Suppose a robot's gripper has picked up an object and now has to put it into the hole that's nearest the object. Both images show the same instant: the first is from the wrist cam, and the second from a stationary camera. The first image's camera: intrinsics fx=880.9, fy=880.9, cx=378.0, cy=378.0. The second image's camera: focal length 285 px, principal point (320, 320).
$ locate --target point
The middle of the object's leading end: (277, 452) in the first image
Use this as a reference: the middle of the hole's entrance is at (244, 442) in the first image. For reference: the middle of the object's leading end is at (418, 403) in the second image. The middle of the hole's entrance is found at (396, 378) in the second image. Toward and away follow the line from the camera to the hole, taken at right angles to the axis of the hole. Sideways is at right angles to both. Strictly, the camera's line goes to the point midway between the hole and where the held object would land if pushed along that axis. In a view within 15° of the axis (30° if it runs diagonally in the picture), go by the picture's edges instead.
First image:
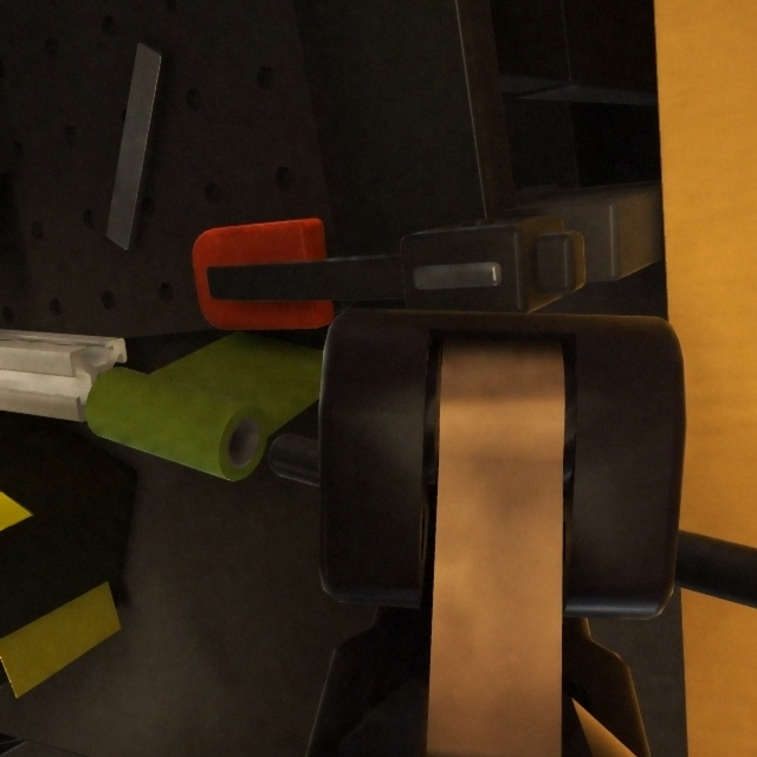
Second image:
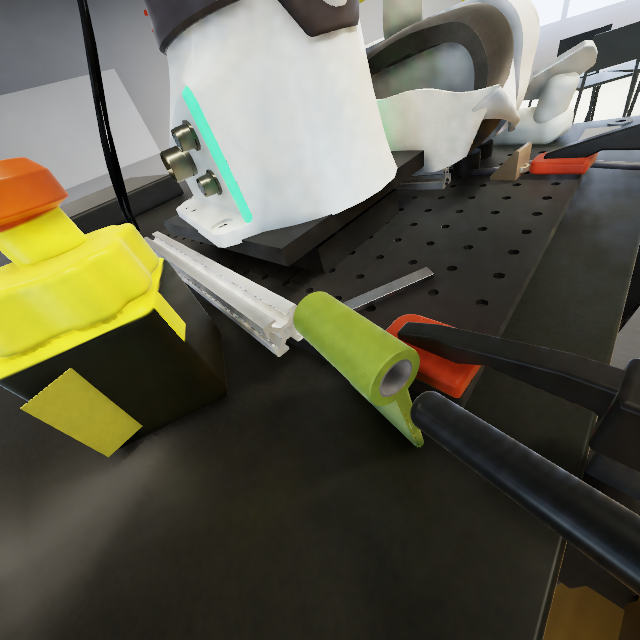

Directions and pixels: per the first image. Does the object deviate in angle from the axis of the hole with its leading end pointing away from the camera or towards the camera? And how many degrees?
5 degrees away

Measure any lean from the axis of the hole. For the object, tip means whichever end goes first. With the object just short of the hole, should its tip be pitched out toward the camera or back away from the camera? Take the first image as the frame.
Out toward the camera

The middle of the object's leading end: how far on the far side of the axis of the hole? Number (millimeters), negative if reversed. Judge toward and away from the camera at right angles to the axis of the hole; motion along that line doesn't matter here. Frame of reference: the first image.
+2.1

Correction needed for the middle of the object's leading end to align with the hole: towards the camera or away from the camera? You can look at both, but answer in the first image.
Towards

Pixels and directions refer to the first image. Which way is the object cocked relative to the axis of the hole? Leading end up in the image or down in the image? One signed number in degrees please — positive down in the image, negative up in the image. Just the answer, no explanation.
+2

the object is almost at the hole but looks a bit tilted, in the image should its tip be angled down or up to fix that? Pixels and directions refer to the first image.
its tip should be angled up.
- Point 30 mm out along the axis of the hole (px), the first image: (352, 476)
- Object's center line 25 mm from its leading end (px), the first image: (365, 475)
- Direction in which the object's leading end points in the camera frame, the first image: [-0.83, -0.16, 0.53]
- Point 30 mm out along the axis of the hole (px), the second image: (507, 466)
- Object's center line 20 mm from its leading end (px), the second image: (499, 459)
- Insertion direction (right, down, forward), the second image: [-0.54, -0.43, 0.73]
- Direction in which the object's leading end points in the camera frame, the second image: [-0.58, -0.35, 0.74]
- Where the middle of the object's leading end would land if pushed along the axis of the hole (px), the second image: (394, 384)
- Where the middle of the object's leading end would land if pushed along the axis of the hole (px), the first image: (249, 443)
